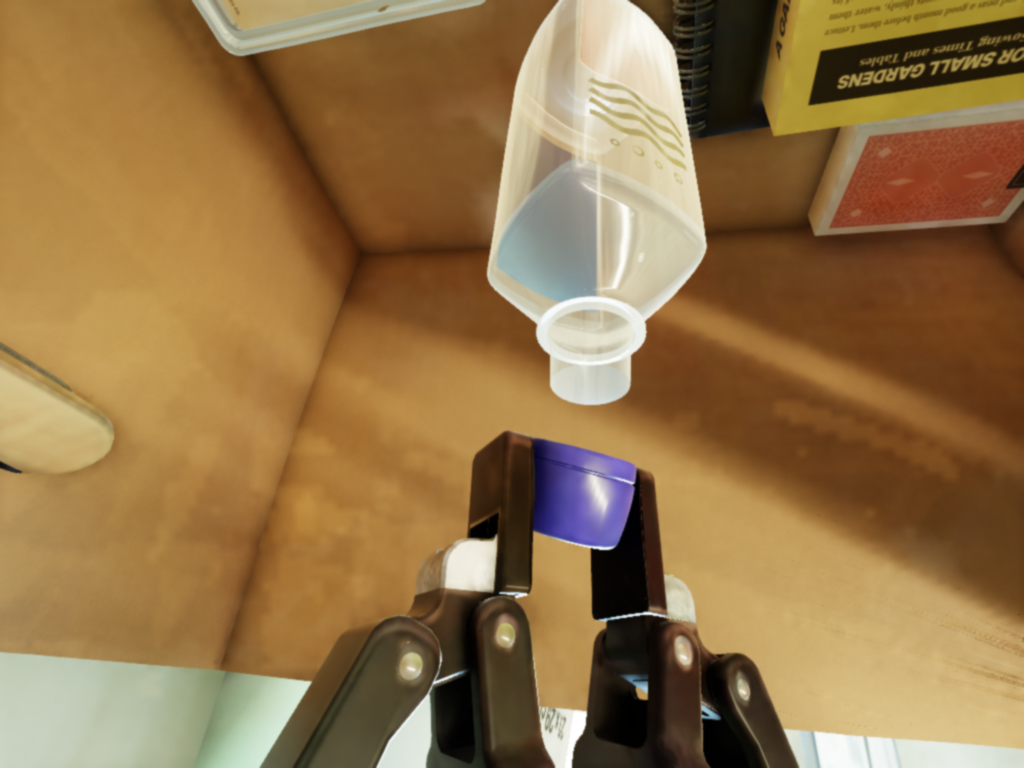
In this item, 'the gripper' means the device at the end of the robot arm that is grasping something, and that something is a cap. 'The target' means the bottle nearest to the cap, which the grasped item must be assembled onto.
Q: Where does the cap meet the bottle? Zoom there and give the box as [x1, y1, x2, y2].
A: [470, 290, 740, 560]
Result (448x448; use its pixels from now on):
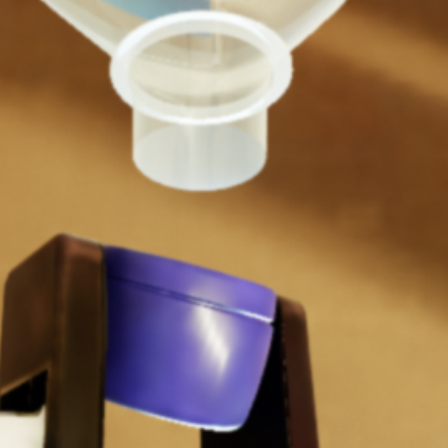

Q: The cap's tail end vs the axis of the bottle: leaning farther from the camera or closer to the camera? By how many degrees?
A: Farther, 20.3 degrees
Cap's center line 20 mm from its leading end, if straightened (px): (181, 392)
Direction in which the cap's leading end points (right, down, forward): [0.26, -0.95, 0.15]
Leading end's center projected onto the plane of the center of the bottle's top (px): (185, 158)

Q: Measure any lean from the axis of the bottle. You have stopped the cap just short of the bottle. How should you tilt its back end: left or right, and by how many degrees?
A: Right, 13.0°
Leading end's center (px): (183, 267)
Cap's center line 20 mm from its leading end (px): (153, 391)
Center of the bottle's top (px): (198, 159)
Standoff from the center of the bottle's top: 20.6 mm
